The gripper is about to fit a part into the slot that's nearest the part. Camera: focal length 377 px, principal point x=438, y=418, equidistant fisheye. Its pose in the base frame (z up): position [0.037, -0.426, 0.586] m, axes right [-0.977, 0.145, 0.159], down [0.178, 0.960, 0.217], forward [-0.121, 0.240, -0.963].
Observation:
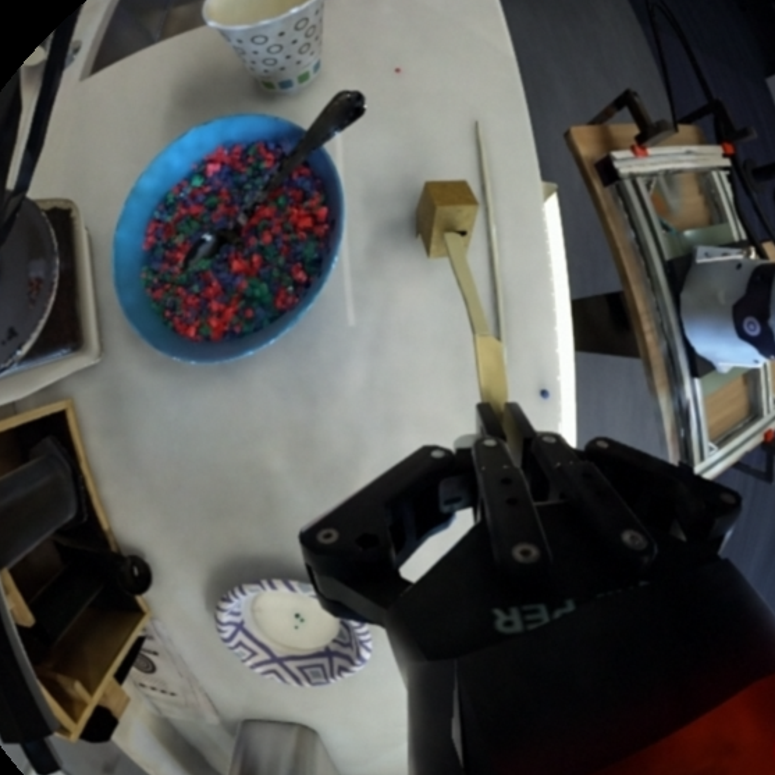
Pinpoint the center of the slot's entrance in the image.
x=456, y=233
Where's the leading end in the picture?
x=450, y=233
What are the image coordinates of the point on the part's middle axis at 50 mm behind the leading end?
x=464, y=289
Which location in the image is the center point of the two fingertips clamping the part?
x=494, y=423
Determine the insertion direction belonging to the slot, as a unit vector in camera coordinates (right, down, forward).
[-0.24, -0.92, 0.31]
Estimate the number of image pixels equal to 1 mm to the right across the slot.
1.5
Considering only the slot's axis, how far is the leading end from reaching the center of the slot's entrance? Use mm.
2 mm
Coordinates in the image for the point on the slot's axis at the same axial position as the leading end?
x=457, y=236
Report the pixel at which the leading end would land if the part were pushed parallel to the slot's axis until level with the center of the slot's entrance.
x=449, y=230
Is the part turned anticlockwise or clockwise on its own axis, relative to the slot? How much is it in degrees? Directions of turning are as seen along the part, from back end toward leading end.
Clockwise, 5°
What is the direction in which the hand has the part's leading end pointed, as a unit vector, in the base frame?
[-0.08, -0.82, -0.57]
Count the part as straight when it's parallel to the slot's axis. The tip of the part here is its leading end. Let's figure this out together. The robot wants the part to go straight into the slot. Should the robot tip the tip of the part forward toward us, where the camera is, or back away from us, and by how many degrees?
Forward toward us, 5 degrees.
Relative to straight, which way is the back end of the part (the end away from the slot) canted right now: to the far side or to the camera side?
Camera side
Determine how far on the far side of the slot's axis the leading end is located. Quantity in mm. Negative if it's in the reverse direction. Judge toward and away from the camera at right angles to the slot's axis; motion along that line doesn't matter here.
-5
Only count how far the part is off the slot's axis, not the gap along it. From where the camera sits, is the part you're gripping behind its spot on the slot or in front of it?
In front
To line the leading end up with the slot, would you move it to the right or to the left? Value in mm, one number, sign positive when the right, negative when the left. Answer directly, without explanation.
3
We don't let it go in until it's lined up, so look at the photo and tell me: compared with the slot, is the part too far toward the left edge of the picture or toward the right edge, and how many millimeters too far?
Toward the left edge, 3 mm
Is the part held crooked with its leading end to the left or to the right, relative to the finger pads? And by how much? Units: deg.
Left, 5°
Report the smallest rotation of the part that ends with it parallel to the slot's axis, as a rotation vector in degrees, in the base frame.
[-2, -3, 5]
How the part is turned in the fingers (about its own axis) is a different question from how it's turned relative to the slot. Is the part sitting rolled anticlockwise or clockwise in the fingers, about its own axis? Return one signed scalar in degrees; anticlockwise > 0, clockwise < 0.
-10
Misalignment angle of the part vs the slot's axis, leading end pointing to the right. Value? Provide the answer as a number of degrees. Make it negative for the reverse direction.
5
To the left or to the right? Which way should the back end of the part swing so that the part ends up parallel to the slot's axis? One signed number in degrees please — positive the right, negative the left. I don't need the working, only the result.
5
